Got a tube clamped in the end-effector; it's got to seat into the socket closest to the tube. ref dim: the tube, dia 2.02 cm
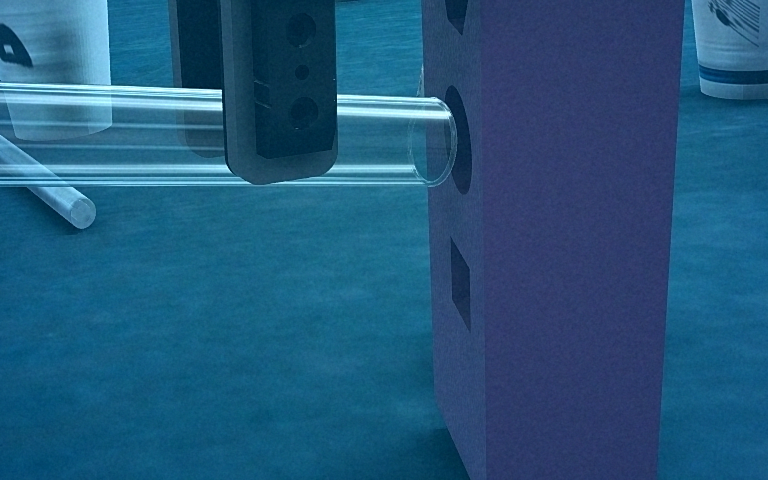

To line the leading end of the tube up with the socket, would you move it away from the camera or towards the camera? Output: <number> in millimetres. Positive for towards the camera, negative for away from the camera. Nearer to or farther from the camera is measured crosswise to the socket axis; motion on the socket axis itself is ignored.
-0.5
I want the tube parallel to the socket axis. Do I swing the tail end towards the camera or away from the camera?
Away
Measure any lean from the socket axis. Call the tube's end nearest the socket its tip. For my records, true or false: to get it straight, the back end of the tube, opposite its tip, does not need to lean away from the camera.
False
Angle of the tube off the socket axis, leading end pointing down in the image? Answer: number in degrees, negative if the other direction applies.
6.9
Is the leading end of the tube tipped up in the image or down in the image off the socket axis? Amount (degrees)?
6.9° down
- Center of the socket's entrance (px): (457, 140)
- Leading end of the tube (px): (433, 142)
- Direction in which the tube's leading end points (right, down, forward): [0.86, -0.02, 0.51]
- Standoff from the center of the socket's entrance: 5.6 mm
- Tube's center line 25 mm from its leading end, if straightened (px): (324, 155)
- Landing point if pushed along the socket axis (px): (457, 139)
